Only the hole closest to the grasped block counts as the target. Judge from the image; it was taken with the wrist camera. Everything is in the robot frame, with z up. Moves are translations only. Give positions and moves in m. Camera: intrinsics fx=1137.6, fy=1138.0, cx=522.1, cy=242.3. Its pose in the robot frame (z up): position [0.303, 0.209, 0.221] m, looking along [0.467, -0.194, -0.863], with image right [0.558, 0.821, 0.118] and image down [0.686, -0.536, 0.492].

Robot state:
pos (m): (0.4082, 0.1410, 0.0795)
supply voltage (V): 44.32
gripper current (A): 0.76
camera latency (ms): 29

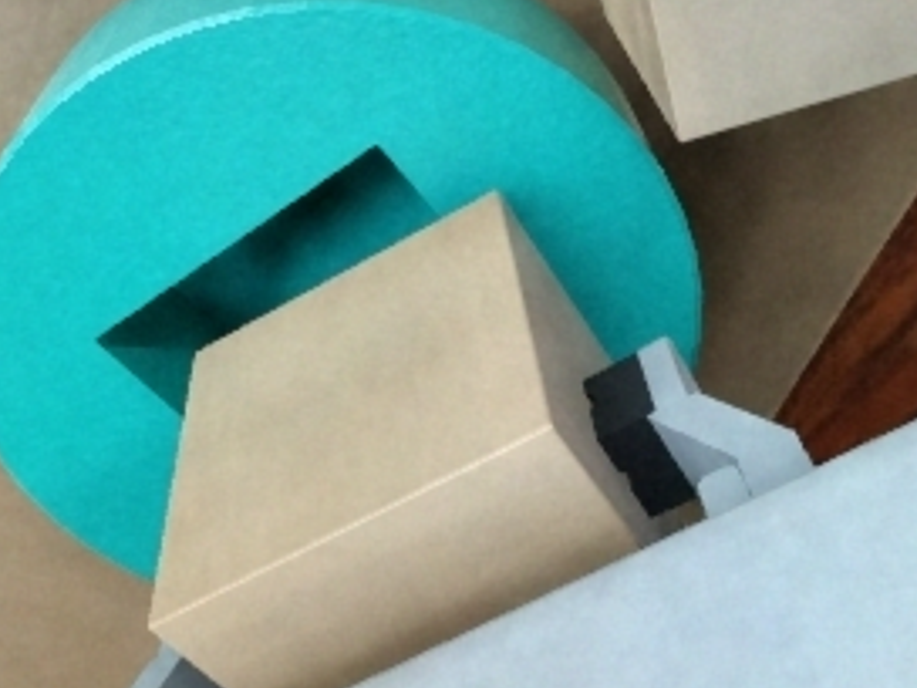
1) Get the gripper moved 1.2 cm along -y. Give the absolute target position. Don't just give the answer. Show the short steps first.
Now at (0.4082, 0.1410, 0.0795)
Move by (0.0000, -0.0120, 0.0000)
x: 0.4082 + 0.0000 = 0.4082
y: 0.1410 - 0.0120 = 0.1290
z: 0.0795 + 0.0000 = 0.0795
=> (0.4082, 0.1290, 0.0795)
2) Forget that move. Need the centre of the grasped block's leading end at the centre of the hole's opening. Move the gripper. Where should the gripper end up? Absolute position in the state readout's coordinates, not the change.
(0.3966, 0.1302, 0.0755)
